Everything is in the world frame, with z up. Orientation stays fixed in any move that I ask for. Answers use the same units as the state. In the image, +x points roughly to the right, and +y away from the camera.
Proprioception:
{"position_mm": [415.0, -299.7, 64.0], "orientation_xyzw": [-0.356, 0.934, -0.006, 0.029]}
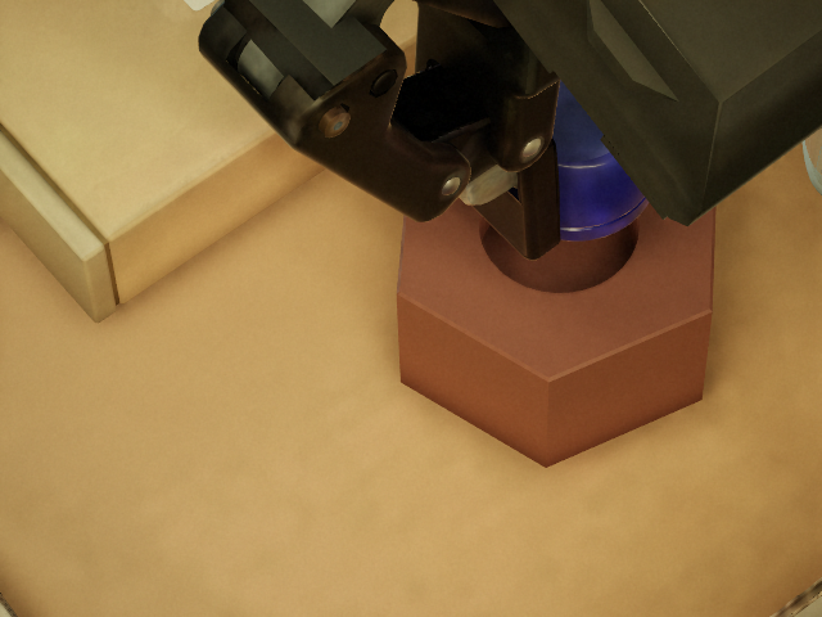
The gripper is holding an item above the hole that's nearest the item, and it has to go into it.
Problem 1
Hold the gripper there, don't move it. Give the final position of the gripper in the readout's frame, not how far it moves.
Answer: [415.0, -299.7, 64.0]
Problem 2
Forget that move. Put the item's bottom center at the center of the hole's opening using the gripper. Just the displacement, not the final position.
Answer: [-3.4, 4.7, -22.7]
